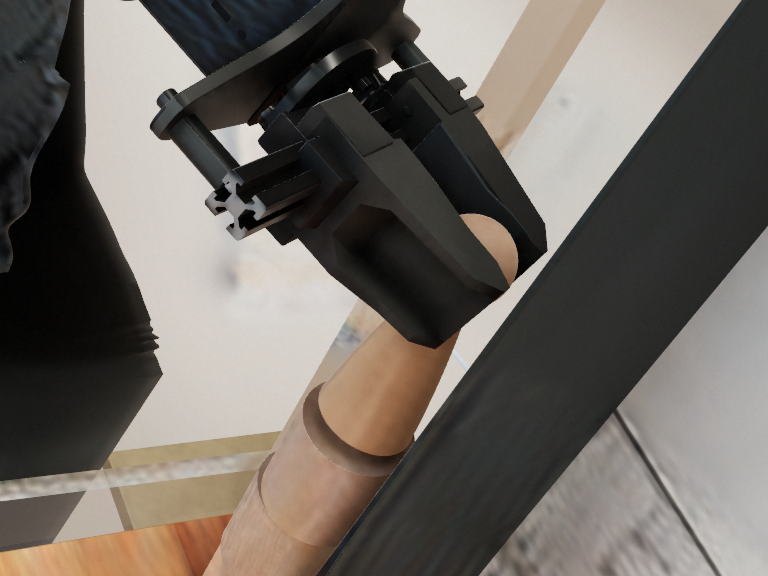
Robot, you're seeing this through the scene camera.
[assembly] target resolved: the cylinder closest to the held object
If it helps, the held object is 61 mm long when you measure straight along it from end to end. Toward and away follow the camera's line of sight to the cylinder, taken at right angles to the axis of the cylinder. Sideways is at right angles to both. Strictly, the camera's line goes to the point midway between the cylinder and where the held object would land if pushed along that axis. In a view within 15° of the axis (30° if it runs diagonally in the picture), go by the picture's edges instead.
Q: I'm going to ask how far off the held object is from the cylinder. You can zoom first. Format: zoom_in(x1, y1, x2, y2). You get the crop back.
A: zoom_in(180, 136, 620, 576)
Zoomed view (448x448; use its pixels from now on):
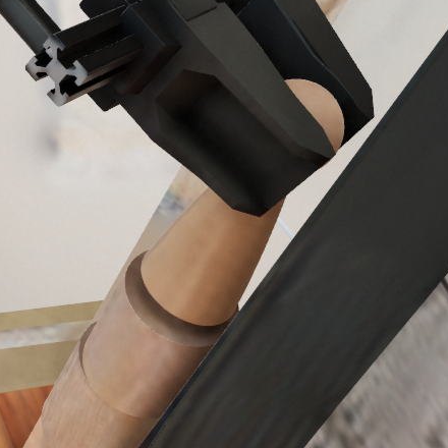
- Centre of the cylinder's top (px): (182,295)
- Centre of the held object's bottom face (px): (187,285)
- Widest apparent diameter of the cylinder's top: 123 px
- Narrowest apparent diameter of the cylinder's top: 88 px
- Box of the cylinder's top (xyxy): [124, 247, 239, 347]
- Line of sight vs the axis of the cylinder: 44.6°
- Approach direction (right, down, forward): [-0.38, 0.67, 0.64]
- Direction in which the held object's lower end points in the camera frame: [-0.45, 0.71, 0.54]
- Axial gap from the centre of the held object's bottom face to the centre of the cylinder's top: 3 mm
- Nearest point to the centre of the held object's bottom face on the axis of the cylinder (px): (188,286)
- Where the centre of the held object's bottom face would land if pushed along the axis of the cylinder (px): (182,294)
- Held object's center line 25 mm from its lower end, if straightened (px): (230,216)

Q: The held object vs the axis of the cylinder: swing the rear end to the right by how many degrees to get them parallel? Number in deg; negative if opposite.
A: -2.1

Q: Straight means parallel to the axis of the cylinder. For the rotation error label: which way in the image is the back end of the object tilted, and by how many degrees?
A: Right, 2.1°

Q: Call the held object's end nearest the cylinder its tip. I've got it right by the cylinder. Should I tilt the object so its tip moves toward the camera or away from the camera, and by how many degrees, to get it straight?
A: Tip away from the camera, 7.0°
